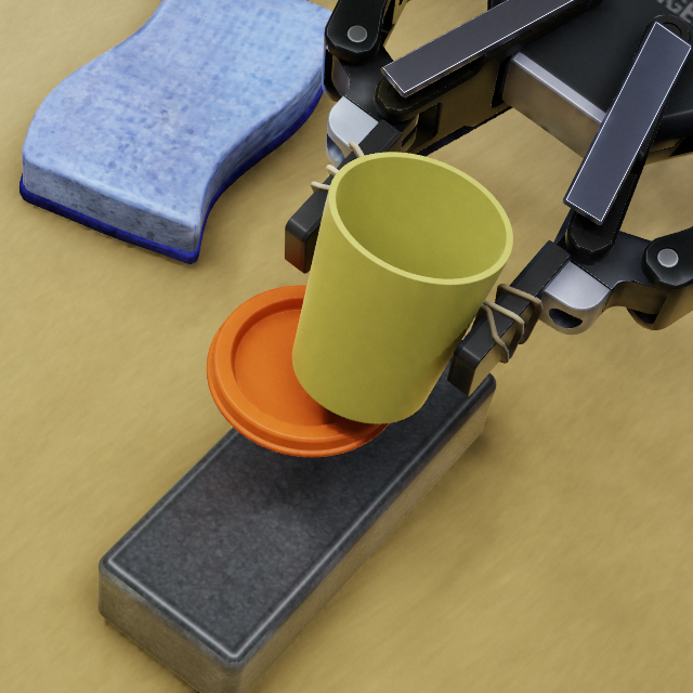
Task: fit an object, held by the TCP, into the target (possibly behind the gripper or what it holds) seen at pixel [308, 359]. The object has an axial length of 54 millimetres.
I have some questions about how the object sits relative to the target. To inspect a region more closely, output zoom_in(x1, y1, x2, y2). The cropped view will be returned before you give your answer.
zoom_in(120, 190, 510, 580)
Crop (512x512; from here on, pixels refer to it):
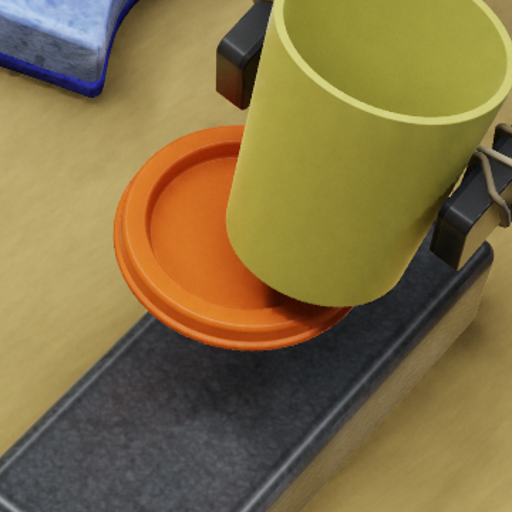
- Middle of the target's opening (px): (246, 223)
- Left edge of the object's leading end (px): (225, 212)
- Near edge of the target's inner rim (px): (229, 306)
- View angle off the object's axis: 46°
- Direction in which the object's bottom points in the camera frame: [-0.26, 0.68, 0.68]
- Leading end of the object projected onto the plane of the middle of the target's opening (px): (310, 260)
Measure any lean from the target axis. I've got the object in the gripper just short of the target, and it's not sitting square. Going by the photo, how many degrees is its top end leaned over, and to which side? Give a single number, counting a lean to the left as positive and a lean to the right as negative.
-7°
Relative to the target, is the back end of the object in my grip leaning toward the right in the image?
Yes
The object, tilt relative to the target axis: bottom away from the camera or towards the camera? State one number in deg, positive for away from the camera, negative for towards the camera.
-11
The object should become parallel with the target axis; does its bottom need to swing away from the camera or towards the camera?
Away
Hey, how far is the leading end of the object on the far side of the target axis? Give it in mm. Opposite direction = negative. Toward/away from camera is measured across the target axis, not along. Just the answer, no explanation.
-5.8
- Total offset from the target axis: 14.9 mm
